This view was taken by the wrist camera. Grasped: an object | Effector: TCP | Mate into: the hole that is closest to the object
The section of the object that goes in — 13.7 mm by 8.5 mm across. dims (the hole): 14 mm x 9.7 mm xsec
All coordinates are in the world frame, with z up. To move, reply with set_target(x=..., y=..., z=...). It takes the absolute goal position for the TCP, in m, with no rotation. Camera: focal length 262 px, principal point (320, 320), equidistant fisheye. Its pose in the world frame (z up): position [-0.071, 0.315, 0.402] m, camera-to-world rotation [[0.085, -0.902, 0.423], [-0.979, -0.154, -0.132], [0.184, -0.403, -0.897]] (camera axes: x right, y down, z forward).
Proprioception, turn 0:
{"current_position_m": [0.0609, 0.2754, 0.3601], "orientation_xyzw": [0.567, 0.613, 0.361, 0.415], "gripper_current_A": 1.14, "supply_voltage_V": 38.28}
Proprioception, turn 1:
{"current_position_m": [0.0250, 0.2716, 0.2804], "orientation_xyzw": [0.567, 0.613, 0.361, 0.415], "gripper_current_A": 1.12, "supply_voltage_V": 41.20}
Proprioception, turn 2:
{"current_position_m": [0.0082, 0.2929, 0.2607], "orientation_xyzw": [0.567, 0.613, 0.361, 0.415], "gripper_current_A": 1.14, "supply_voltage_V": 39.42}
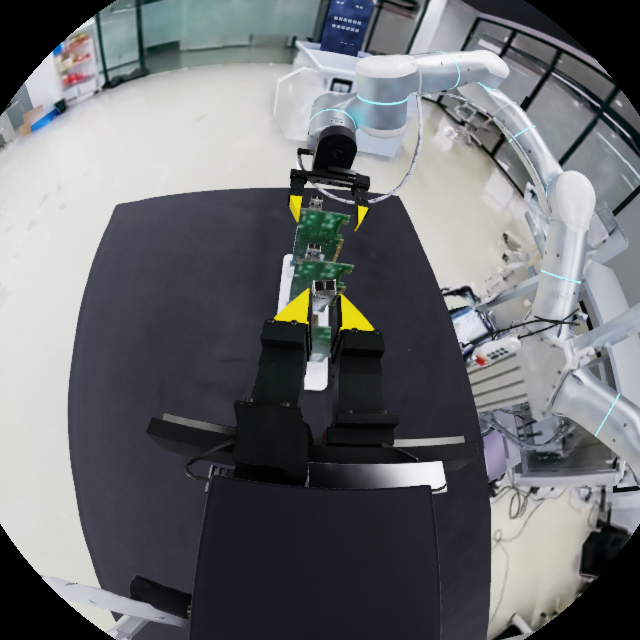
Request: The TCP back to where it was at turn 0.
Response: set_target(x=0.0609, y=0.2754, z=0.3601)
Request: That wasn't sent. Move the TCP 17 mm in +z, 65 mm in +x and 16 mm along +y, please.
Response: set_target(x=0.0732, y=0.3089, z=0.2777)
